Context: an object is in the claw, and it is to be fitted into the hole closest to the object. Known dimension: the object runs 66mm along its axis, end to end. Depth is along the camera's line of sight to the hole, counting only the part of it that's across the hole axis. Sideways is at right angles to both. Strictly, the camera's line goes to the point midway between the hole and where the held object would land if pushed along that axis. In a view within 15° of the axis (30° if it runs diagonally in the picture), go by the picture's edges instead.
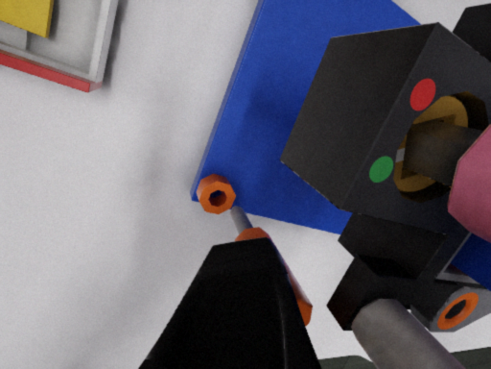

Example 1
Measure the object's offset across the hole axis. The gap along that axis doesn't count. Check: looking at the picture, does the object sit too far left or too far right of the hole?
Too far right

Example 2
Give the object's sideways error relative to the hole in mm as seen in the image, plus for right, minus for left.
+5.8 mm

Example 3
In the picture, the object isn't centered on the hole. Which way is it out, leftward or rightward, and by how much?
Rightward, 5.8 mm

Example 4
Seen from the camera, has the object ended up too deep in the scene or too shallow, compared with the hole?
Too shallow

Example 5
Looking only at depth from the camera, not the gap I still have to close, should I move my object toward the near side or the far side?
Toward the far side.
